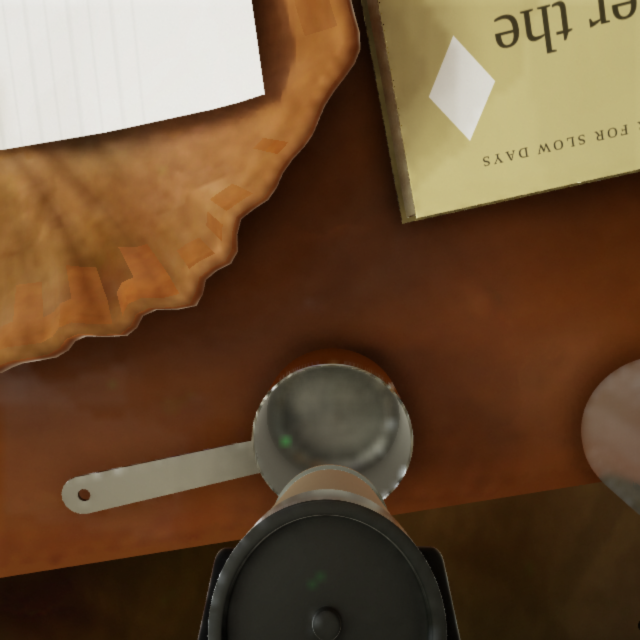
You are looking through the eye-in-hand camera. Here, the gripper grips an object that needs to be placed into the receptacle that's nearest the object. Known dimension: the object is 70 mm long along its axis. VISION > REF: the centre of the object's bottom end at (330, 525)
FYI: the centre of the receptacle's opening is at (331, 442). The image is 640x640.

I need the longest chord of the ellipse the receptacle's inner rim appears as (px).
157 px
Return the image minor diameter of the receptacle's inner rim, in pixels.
147 px
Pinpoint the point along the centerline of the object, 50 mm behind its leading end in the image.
(328, 581)
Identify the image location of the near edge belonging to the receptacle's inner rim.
(334, 365)
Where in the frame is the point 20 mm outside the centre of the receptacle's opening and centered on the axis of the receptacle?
(330, 471)
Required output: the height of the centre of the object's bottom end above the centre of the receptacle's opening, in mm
27 mm
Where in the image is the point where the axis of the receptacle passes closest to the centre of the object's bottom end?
(330, 483)
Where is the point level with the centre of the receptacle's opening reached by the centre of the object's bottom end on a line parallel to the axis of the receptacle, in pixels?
(331, 477)
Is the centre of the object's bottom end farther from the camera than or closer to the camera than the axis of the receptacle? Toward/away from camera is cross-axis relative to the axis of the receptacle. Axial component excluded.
Farther
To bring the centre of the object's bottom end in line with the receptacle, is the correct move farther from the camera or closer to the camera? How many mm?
Closer, 13 mm
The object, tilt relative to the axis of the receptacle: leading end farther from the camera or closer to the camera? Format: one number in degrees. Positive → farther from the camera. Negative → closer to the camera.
23
